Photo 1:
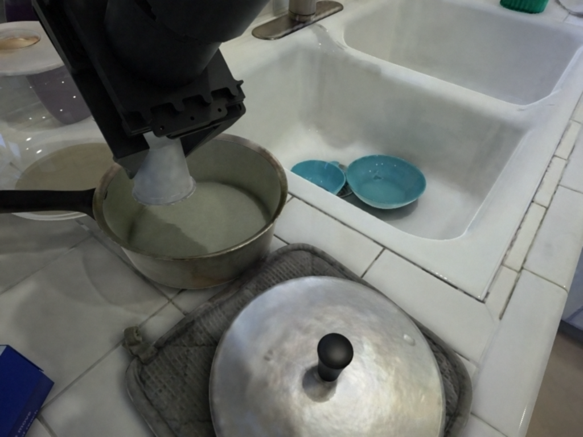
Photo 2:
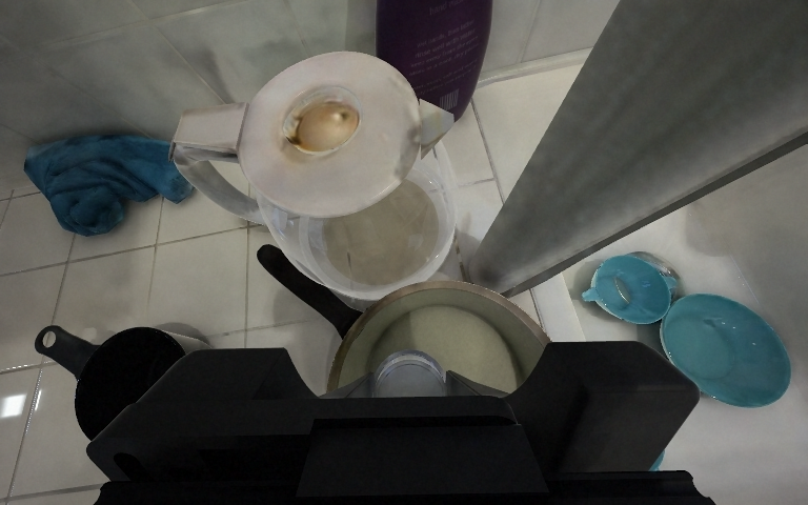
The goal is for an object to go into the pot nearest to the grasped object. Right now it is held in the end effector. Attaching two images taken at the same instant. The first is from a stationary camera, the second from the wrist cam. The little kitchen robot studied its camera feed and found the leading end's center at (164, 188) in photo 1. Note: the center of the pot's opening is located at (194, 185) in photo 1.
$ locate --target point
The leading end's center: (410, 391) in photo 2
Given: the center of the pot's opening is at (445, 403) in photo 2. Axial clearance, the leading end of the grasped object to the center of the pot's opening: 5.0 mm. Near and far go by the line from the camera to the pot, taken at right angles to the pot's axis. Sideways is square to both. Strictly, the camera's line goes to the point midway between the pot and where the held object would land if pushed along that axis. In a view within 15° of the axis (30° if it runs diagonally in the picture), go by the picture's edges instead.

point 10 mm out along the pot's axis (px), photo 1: (192, 176)
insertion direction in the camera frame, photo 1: [-0.04, 0.68, 0.73]
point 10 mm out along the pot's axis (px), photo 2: (446, 408)
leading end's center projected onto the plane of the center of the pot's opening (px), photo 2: (410, 390)
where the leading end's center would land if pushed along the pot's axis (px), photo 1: (165, 192)
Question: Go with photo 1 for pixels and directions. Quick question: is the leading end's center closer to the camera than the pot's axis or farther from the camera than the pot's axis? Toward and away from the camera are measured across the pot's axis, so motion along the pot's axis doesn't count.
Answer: closer
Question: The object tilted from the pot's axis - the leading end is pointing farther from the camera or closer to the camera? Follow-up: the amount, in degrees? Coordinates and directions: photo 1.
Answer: 8.1° closer
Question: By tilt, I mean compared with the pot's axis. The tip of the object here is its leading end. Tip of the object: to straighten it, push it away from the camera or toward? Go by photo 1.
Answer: Away
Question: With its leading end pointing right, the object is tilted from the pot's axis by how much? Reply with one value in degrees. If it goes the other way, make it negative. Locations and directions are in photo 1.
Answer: -1.8
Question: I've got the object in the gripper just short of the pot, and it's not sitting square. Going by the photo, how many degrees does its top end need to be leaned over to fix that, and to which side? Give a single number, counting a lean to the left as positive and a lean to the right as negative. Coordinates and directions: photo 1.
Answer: 1.8°
